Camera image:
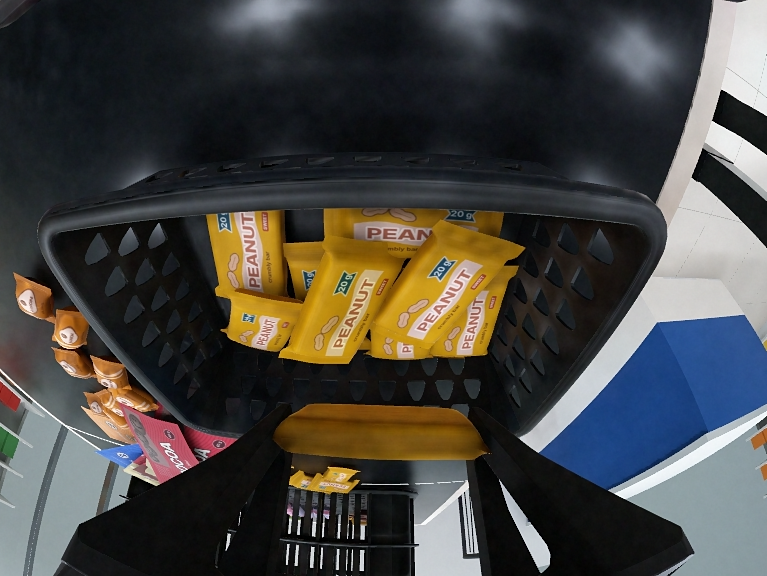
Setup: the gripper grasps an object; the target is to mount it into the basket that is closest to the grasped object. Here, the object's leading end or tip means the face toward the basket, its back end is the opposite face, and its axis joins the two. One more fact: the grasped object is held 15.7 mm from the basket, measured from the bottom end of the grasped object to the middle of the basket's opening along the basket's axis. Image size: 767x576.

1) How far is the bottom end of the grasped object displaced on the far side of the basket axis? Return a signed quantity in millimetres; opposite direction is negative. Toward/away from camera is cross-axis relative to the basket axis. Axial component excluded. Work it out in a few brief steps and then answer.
Leading end at (381, 411), basket at (332, 383)
Gap along the axis ≈ 15.7 mm
Pushed straight in, it lands at (381, 368)
Its miss has a component of 17.3 px towards the camera
Scale that way ≈ 1.45 px/mm
Offset = 17.3 / 1.45 = 11.9 mm
So: -11.9
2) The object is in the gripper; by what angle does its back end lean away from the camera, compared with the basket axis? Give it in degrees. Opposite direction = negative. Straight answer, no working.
35
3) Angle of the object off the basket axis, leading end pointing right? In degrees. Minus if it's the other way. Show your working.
Leading end at (381, 411)
10 mm back along its center line: (380, 442)
If it were straight, that would be at (381, 442)
The difference has a component of 0.7 px right
At about 3.33 px/mm, that's 0.7 / 3.33 = 0.2 mm
Its back end leans asin(0.2 / 10) = 1° that way, so its leading end points left
So: -1
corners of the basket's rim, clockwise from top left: (39, 235), (663, 229), (515, 439), (194, 429)
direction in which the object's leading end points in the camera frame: [0.03, -0.98, 0.19]
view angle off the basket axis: 61°
